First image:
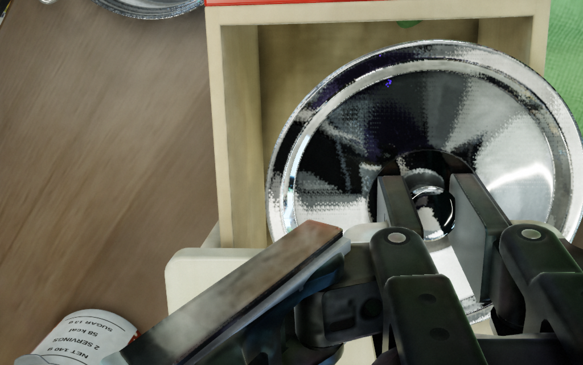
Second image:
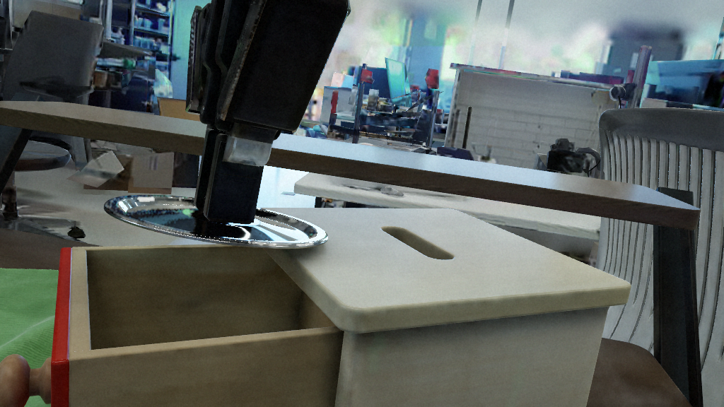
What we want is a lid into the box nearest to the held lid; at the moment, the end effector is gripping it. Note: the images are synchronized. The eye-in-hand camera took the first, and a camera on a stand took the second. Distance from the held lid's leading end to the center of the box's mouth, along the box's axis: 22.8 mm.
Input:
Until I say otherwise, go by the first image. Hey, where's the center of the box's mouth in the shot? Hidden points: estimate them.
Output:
(370, 184)
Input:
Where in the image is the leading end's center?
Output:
(421, 198)
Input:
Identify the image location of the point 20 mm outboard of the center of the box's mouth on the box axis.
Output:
(372, 201)
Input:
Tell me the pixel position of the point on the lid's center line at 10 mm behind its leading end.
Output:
(427, 212)
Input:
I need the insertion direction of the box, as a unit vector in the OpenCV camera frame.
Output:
[0.10, -0.28, 0.95]
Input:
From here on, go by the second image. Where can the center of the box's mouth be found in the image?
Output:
(229, 283)
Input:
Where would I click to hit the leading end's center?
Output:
(220, 224)
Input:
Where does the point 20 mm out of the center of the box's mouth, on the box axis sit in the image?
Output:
(232, 240)
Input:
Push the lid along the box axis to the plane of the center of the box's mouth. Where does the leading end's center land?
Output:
(217, 271)
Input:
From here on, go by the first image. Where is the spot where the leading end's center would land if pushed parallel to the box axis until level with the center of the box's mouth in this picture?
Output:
(413, 178)
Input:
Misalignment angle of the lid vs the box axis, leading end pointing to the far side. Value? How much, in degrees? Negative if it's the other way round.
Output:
-6
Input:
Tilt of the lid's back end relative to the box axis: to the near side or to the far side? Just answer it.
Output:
Far side
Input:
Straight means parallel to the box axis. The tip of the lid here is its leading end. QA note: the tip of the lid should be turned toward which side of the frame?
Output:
Right
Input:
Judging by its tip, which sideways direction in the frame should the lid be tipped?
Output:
Right
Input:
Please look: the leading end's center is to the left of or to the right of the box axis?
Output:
Right
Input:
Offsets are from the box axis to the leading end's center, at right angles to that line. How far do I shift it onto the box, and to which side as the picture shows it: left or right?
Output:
15.3 mm to the left
